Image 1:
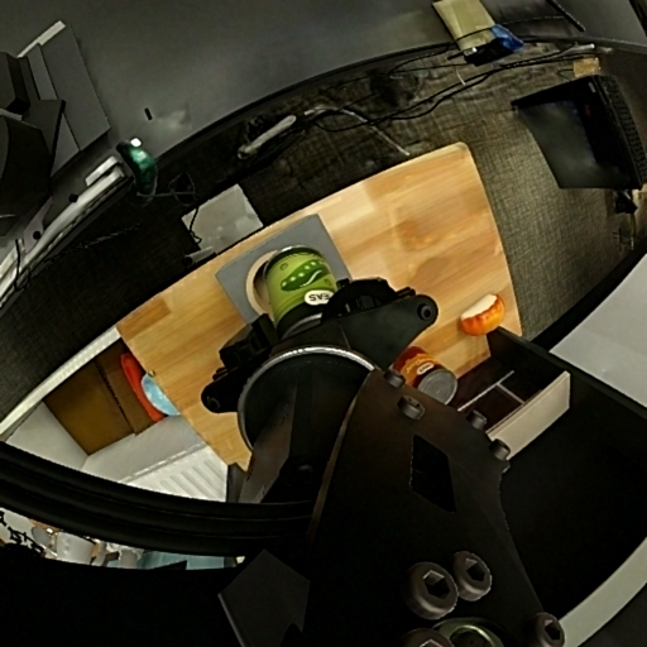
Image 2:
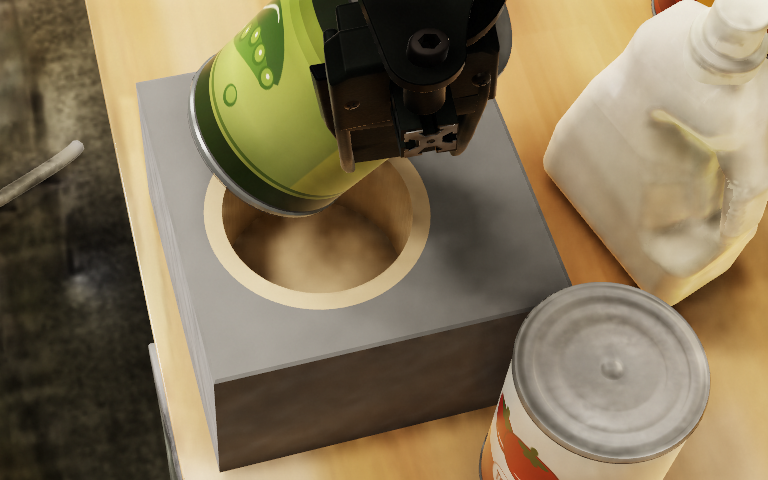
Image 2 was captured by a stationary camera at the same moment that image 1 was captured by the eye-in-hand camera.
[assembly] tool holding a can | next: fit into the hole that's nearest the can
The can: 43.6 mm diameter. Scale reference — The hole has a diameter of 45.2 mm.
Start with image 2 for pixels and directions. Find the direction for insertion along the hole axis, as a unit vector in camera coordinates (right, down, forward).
[-0.07, 0.53, 0.85]
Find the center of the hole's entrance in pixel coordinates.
(317, 210)
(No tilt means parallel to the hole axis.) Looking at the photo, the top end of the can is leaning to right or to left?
right
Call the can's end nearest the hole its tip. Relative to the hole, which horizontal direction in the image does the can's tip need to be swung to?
Right
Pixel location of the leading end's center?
(268, 134)
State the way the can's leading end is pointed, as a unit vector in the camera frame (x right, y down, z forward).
[-0.60, 0.42, 0.68]
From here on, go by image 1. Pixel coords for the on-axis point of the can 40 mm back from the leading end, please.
(310, 314)
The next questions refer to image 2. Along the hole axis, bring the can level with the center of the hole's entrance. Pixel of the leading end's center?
(268, 173)
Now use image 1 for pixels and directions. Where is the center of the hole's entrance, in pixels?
(283, 286)
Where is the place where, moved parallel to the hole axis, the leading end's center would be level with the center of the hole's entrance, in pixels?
(292, 267)
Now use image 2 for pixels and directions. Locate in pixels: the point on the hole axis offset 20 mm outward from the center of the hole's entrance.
(320, 162)
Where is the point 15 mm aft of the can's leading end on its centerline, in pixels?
(304, 102)
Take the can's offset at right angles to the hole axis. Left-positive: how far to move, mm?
-12.1 mm
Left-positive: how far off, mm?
12.1 mm
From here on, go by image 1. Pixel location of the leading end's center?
(295, 270)
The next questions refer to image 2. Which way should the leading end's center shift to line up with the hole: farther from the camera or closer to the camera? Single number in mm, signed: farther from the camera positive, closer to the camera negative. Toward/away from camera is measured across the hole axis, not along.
-10.0
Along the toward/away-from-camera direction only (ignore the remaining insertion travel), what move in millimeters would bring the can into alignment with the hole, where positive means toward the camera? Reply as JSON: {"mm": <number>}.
{"mm": 10.0}
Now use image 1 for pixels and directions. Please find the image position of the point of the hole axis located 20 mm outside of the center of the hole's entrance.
(285, 292)
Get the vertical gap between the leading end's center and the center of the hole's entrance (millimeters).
16.3 mm
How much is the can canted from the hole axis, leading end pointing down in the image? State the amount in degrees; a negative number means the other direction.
-32
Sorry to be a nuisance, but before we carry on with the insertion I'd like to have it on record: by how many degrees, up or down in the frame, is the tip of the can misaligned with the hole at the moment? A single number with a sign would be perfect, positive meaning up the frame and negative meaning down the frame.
+32°
